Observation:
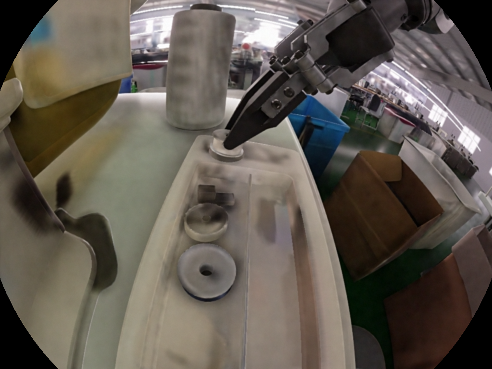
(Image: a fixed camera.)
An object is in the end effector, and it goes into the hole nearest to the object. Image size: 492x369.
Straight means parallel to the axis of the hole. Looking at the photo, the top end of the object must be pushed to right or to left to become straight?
left
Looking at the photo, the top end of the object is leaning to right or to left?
right
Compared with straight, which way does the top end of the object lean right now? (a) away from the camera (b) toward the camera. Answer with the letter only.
a
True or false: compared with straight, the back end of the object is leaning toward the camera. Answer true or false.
false
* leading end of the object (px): (226, 148)
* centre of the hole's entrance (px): (226, 151)
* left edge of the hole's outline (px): (208, 149)
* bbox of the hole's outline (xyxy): [208, 142, 244, 162]
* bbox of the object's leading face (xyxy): [210, 141, 243, 157]
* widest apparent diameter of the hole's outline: 36 px
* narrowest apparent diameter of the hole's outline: 19 px
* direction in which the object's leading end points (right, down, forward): [-0.27, 0.78, 0.57]
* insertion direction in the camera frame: [-0.17, 0.73, 0.66]
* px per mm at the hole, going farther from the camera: 0.7
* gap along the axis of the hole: 3.6 mm
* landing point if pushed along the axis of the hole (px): (226, 152)
